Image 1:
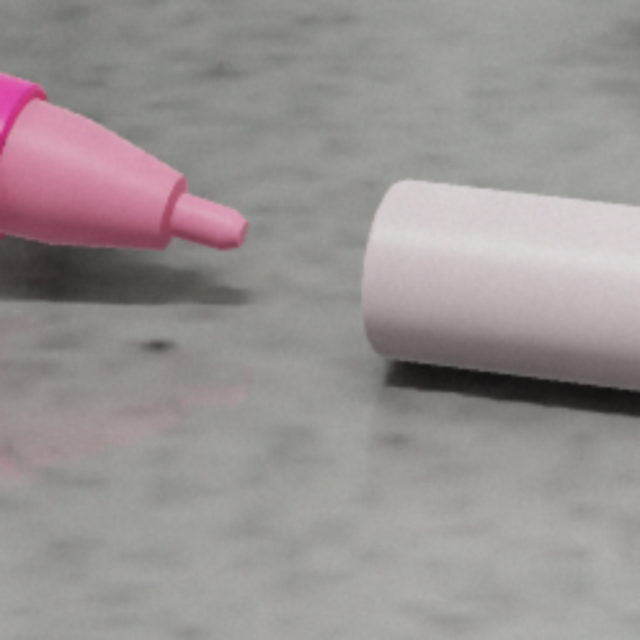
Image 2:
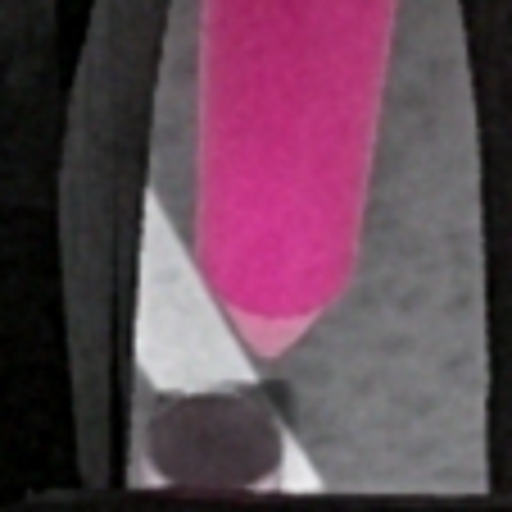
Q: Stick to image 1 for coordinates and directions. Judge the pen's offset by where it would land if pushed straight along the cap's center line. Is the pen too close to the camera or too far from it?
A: Too far
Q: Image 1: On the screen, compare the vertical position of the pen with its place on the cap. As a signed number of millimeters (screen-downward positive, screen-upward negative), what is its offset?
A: -1.4 mm
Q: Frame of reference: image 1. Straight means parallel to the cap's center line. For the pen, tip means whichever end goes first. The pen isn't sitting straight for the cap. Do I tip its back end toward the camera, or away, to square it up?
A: Away
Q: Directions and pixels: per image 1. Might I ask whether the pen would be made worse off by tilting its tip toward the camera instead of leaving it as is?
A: No
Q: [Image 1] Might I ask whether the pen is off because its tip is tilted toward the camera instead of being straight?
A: No
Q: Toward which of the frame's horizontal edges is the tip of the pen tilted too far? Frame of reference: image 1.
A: Toward the bottom edge
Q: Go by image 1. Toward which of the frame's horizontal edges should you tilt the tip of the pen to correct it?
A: Toward the top edge
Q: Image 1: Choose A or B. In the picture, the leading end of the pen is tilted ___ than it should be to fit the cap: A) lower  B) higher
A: A
